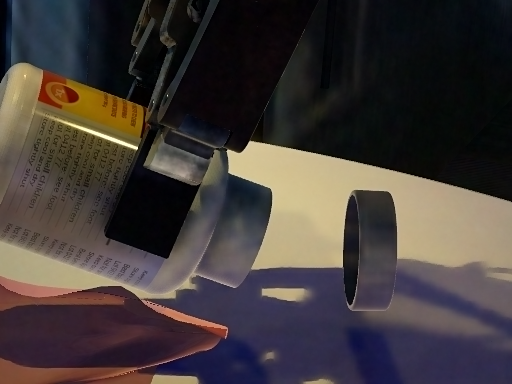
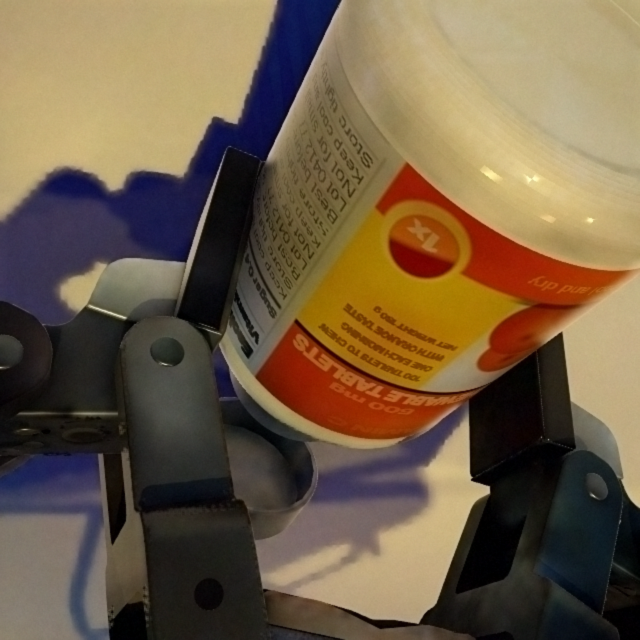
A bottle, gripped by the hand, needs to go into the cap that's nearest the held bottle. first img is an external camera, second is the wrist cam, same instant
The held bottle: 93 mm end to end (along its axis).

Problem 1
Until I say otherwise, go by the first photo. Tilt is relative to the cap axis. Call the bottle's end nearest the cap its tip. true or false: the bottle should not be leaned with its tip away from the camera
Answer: true

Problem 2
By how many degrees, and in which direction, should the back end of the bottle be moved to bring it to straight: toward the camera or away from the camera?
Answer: 8.5°, away from the camera

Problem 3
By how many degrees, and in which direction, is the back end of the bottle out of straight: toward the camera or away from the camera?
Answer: 8.5°, toward the camera

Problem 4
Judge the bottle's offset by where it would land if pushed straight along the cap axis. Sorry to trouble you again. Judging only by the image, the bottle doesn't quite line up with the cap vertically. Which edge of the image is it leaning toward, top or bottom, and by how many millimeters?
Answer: Top, 3.3 mm

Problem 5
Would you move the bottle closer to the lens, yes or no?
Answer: No

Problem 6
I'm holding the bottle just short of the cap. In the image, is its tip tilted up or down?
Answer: Down

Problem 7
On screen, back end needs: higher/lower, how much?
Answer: Lower, 17.8°
